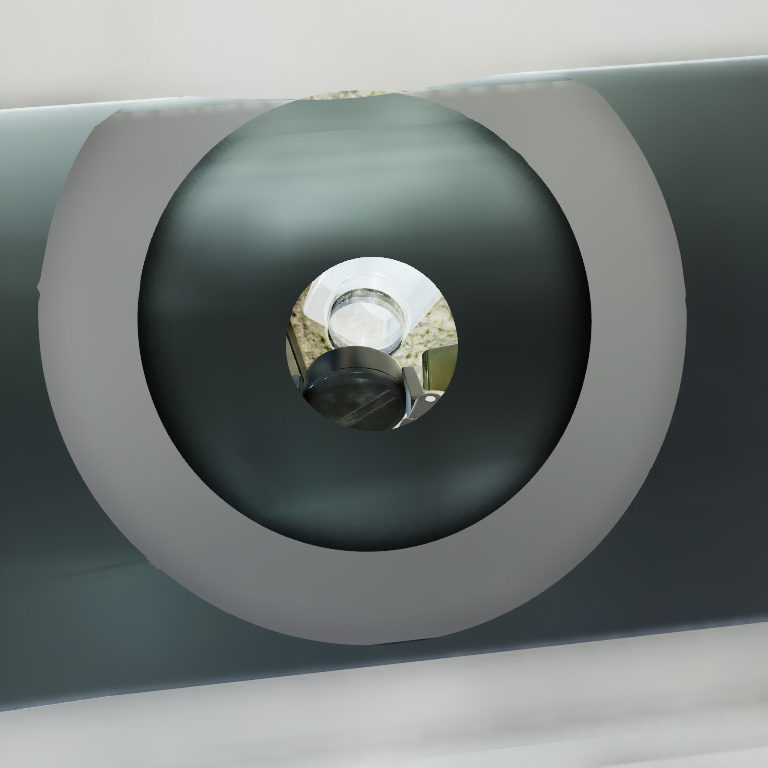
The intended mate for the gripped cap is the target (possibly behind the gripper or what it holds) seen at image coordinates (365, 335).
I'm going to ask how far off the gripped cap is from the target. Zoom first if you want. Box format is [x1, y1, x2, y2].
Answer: [260, 270, 460, 470]
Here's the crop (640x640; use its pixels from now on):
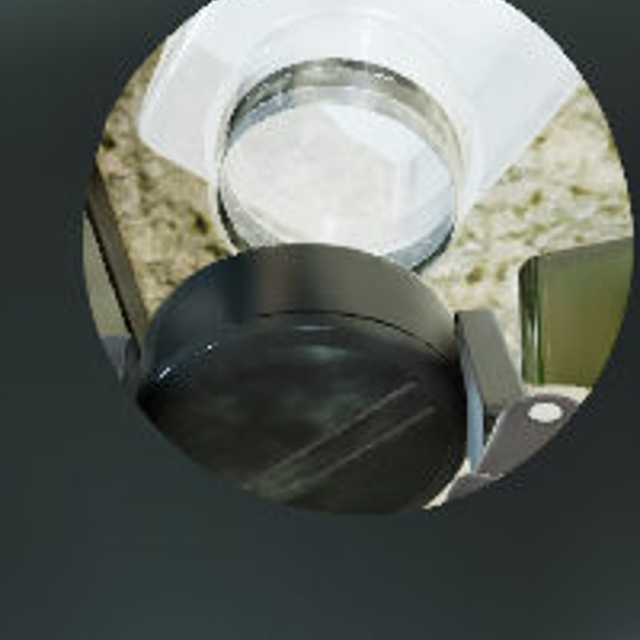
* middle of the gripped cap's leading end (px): (303, 362)
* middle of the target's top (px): (336, 209)
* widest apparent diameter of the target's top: 259 px
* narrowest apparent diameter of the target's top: 205 px
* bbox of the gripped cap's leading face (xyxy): [142, 239, 460, 462]
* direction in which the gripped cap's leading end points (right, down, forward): [-0.08, -0.72, 0.69]
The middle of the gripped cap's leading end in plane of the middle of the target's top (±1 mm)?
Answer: no
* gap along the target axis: 3.46 cm
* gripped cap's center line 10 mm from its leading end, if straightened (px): (296, 404)
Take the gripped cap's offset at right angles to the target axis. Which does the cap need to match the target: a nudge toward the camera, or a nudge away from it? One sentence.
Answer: It needs a nudge toward the camera.
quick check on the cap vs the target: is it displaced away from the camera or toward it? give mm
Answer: away from the camera, 7.1 mm
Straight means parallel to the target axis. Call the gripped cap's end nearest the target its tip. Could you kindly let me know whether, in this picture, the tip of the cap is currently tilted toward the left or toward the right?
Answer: The tip is tilted toward the left.
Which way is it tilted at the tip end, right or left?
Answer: left
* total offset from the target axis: 0.73 cm
